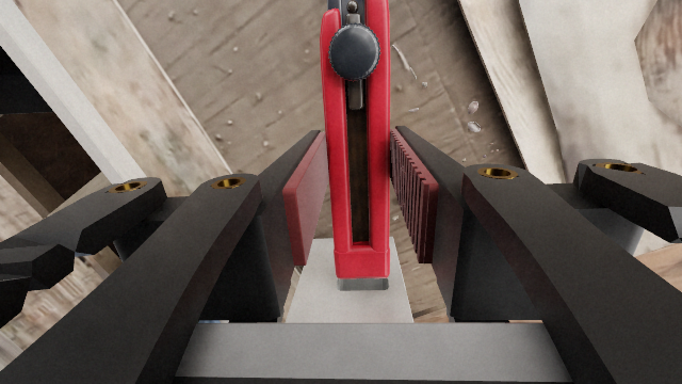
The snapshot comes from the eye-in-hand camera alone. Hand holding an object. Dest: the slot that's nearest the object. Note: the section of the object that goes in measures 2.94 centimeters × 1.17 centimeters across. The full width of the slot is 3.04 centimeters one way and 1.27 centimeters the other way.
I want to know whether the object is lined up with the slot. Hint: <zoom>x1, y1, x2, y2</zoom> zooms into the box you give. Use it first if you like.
<zoom>140, 60, 450, 370</zoom>
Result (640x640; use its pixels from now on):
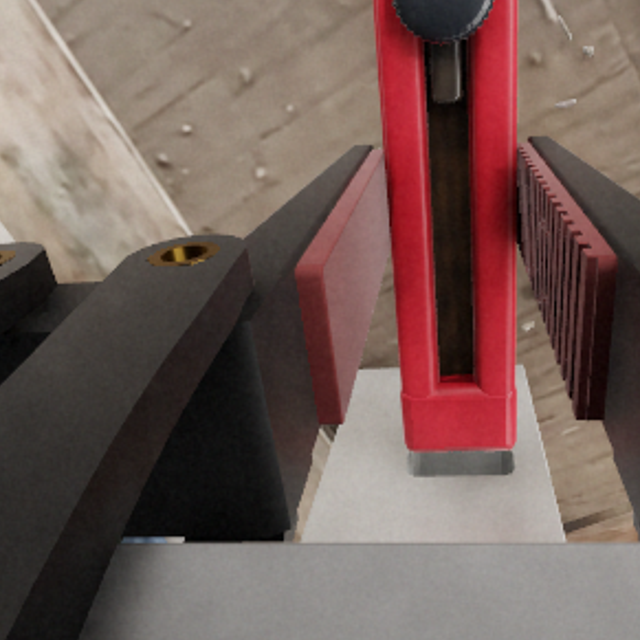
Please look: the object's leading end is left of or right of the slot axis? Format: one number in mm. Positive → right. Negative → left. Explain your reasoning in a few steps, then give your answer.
Leading end at [459, 442], slot at [459, 460]
Gap along the axis ≈ 10.8 mm
Pushed straight in, it lands at [461, 475]
Its miss has a component of 0.9 px right
Scale that way ≈ 3.6 px/mm
Offset = 0.9 / 3.6 = 0.2 mm
=> 0.2
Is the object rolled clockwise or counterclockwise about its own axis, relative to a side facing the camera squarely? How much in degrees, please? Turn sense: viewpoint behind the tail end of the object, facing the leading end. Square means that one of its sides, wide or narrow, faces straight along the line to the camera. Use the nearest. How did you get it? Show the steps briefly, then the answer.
Across its leading end, its midline runs from [406, 443] to [513, 441]
Square to the camera, that would run from [406, 443] to [513, 441]
So it's rolled about 0°
=> 0 degrees
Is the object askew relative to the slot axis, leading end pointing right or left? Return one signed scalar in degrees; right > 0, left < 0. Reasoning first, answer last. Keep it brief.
Leading end at [459, 442]
50 mm back along its center line: [453, 265]
If it were straight, that would be at [450, 264]
The difference has a component of 2.6 px right
At about 4.24 px/mm, that's 2.6 / 4.24 = 0.6 mm
Its tail end leans asin(0.6 / 50) = 1° that way, so its leading end points left
=> -1
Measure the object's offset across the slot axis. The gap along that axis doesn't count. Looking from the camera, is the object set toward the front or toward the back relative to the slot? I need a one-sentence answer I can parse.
It is set toward the front.
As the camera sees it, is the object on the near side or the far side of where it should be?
the near side
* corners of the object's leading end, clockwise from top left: [408, 431], [511, 429], [516, 454], [405, 456]
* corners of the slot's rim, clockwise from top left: [408, 447], [511, 446], [516, 475], [404, 476]
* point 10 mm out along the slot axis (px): [458, 430]
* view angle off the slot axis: 52 degrees
